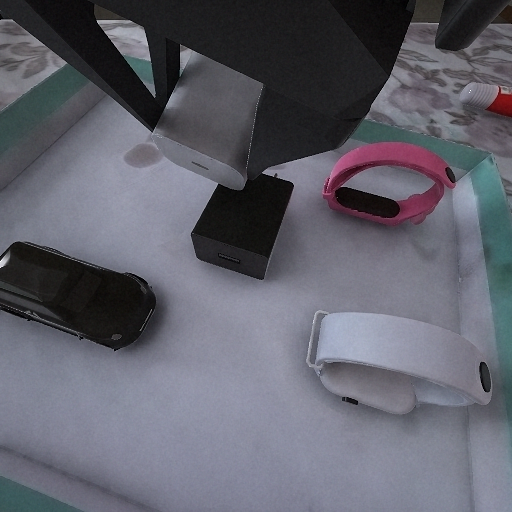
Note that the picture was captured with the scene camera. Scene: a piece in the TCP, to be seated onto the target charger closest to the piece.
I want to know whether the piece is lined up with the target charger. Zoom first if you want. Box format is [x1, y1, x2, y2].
[110, 60, 420, 370]
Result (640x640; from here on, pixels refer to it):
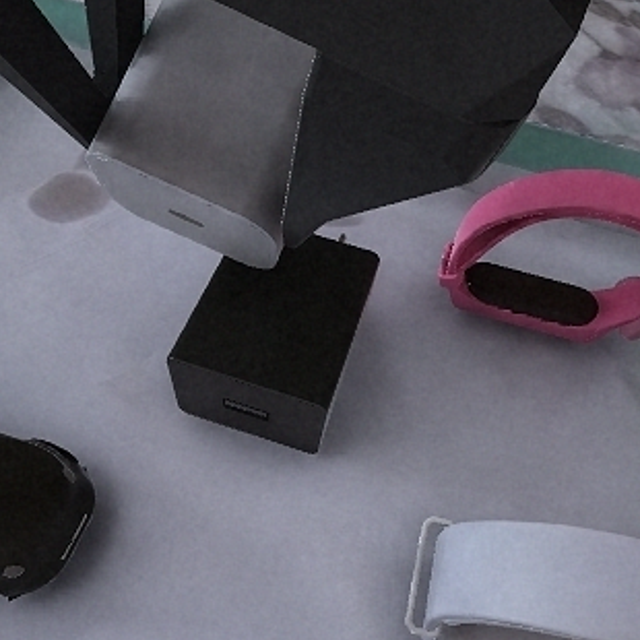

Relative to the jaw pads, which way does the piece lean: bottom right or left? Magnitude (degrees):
left, 0.3°

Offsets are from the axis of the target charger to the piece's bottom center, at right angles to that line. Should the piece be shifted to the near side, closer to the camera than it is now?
Yes

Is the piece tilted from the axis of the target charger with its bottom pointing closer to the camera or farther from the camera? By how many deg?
farther, 24.9°

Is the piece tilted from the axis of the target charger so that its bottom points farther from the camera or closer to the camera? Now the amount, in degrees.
farther, 24.9°

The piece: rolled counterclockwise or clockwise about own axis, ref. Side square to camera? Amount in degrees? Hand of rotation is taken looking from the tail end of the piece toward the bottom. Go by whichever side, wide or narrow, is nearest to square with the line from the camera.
clockwise, 28.0°

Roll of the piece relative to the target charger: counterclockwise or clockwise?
clockwise
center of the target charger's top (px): (281, 300)
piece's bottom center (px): (227, 166)
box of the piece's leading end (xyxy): [126, 64, 323, 270]
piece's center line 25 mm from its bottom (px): (222, 104)
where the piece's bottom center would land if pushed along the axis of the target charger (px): (230, 219)
